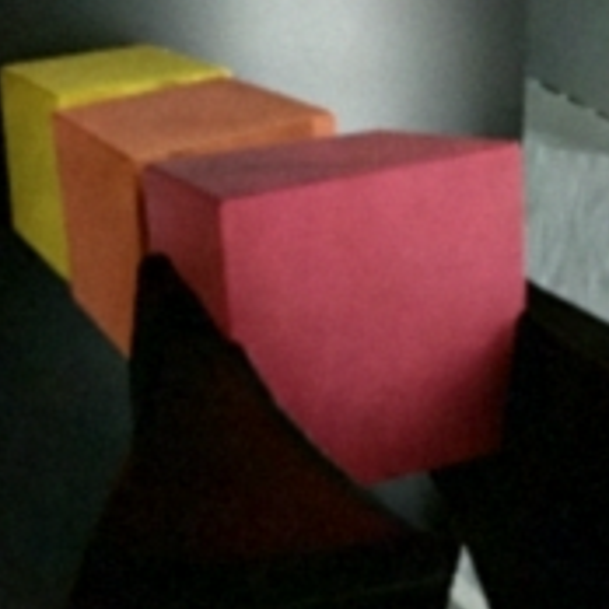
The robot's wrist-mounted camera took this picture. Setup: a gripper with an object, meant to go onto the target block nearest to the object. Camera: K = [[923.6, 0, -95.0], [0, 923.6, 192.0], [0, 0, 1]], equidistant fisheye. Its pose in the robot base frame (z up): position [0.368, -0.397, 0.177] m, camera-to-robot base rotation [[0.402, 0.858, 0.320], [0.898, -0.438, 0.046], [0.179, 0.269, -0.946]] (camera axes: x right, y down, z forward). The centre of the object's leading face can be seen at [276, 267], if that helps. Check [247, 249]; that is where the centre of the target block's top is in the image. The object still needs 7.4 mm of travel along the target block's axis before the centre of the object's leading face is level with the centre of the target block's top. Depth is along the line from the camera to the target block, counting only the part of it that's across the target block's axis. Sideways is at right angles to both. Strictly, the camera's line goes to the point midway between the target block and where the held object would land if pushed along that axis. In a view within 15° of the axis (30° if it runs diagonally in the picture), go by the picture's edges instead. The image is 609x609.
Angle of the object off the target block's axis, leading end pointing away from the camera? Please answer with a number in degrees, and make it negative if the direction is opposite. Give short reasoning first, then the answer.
If it were straight, the object would be seen about 39° from end-on
It's seen about 24° from end-on
Its back end leans 39 - 24 = 15° towards the camera, so its leading end points away from the camera
Answer: 15
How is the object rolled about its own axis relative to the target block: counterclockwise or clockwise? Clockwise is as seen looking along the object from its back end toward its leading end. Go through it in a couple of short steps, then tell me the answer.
Across its leading end, its midline runs from [266, 143] to [282, 383]
Matched to the target block, that would run from [261, 144] to [286, 382]
So it's rolled about 3° clockwise
Answer: clockwise
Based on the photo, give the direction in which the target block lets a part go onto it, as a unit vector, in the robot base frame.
[0.00, 0.00, -1.00]
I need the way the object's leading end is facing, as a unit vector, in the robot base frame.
[0.22, 0.13, -0.97]
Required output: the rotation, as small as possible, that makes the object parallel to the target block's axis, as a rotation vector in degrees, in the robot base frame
[-8, 13, 0]
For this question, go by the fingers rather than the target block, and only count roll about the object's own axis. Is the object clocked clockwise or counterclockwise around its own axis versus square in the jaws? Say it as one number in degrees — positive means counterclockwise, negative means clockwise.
5
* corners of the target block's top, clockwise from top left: [128, 158], [339, 109], [342, 324], [148, 387]
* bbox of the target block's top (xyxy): [128, 109, 342, 387]
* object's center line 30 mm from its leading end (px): [369, 324]
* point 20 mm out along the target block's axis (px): [323, 299]
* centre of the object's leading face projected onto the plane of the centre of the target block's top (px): [250, 250]
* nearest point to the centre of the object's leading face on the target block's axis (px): [273, 266]
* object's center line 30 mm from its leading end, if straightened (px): [409, 356]
